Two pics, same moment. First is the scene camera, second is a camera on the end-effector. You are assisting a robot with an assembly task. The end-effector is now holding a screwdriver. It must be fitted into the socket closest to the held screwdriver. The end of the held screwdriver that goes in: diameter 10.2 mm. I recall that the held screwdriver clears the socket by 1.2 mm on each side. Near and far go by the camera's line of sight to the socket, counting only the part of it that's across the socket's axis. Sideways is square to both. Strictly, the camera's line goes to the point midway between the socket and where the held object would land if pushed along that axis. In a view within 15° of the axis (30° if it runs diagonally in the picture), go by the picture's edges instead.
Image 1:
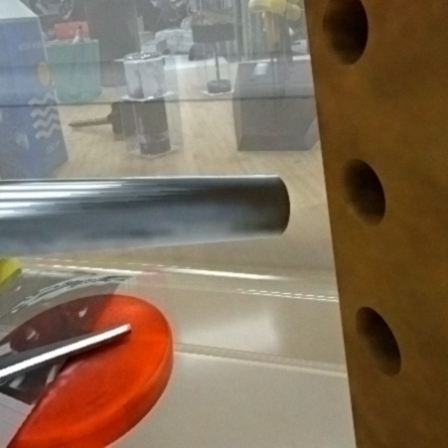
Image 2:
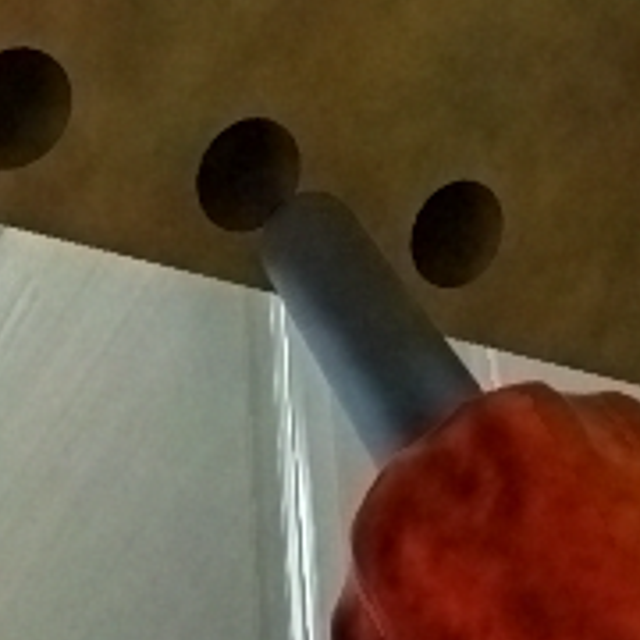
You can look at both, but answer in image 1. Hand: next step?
Tilt the screwdriver's back end 11° toward the bottom of the picture, pivoting on its leading end. Shift the screwdriver 1.9 mm toward the bottom of the picture and 0.9 mm further from the camera. Then push it straight in.
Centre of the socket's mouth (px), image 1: (361, 192)
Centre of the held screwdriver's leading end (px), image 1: (277, 205)
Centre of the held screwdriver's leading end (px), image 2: (307, 239)
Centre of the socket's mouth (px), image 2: (249, 175)
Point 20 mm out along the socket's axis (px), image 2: (338, 260)
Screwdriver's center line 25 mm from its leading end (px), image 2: (393, 372)
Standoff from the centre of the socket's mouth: 17.0 mm
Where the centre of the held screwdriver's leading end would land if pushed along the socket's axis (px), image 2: (234, 169)
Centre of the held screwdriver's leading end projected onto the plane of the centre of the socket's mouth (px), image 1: (360, 181)
